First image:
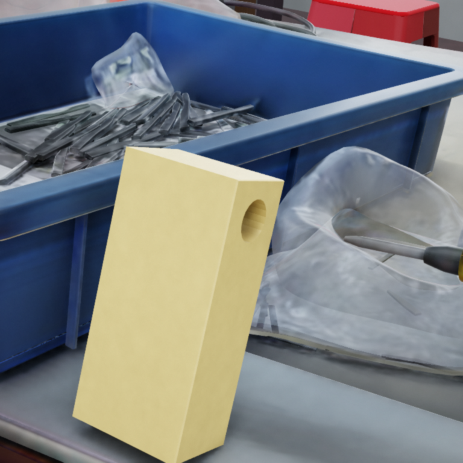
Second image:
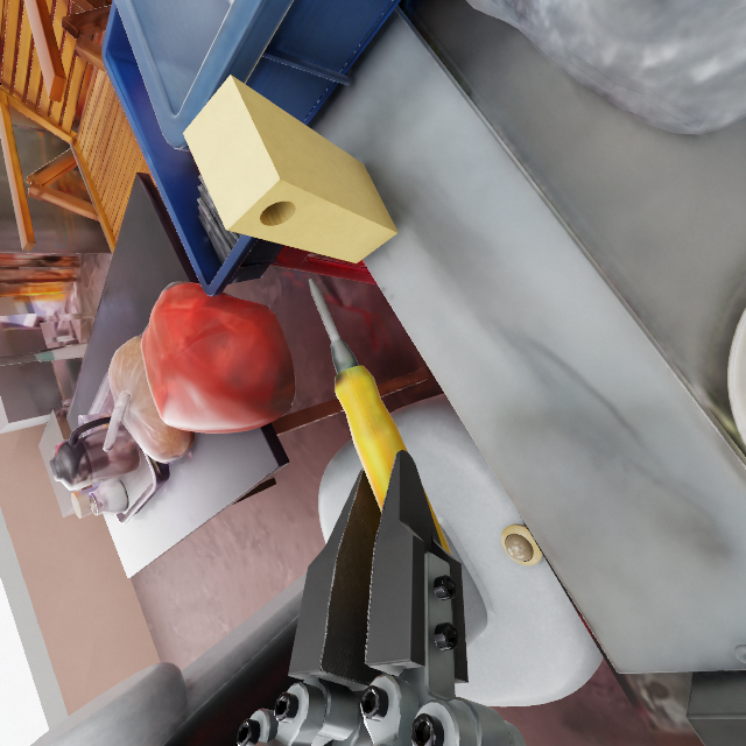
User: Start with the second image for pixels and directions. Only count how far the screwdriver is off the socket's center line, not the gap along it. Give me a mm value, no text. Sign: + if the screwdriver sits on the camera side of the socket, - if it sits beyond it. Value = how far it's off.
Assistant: 4
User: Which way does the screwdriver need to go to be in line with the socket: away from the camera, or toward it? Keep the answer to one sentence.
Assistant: It needs to go away from the camera.
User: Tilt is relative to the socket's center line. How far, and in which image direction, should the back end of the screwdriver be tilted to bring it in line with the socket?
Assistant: 2° to the right
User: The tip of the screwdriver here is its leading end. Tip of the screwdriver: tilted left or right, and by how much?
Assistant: Right by 2°
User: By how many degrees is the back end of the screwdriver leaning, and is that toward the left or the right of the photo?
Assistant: 2°, toward the left.
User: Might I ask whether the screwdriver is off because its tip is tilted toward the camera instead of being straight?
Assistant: No
